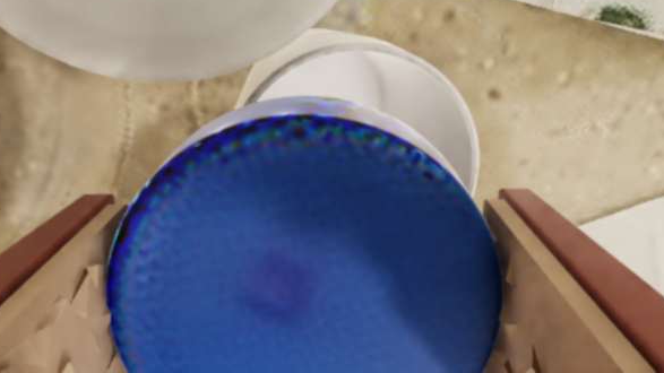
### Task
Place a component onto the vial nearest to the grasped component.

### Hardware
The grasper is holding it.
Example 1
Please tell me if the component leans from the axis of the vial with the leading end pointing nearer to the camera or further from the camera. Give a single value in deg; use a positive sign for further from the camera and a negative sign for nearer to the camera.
+4
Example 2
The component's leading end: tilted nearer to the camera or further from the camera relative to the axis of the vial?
Further
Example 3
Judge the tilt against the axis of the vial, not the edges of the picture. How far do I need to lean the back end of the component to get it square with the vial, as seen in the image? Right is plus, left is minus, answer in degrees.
7°
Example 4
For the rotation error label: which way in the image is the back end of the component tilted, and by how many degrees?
Left, 7°
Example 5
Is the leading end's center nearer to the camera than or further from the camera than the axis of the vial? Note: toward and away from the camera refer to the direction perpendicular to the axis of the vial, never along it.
Further
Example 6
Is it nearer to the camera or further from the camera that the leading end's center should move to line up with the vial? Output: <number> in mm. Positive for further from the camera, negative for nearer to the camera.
-3
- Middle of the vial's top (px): (355, 174)
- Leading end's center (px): (307, 266)
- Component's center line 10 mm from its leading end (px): (304, 310)
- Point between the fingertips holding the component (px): (308, 286)
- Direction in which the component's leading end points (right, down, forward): [0.00, -0.29, 0.96]
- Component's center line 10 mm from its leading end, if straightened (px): (317, 313)
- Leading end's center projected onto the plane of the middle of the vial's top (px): (297, 215)
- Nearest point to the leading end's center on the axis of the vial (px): (377, 217)
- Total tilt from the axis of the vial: 8°
